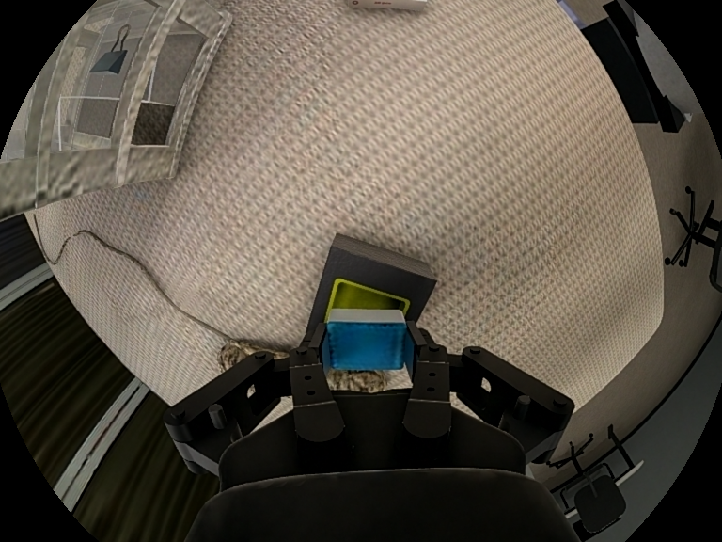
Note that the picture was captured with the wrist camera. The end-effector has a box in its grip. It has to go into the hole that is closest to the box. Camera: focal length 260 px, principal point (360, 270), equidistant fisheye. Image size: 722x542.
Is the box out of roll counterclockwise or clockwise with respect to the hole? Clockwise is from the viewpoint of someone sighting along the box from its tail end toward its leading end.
counterclockwise
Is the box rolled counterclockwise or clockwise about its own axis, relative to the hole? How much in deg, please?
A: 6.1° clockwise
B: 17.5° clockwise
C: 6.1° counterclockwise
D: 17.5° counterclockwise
D
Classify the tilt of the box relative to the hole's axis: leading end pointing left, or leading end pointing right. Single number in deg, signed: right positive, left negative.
-0.9
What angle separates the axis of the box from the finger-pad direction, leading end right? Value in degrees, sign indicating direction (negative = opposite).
0.1
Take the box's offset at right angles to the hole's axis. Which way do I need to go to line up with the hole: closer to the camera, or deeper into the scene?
Closer to the camera.
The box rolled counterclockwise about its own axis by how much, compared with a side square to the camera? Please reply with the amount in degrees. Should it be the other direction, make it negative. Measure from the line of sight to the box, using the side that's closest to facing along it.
-3.8
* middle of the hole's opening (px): (365, 314)
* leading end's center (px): (366, 331)
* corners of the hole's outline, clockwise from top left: (339, 281), (408, 302), (388, 342), (325, 324)
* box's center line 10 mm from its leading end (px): (366, 339)
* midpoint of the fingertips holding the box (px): (366, 340)
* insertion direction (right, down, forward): [0.01, -0.38, 0.93]
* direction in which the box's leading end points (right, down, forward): [0.00, -0.28, 0.96]
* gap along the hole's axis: 15.4 mm
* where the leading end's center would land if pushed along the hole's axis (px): (366, 318)
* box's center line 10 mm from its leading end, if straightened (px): (366, 340)
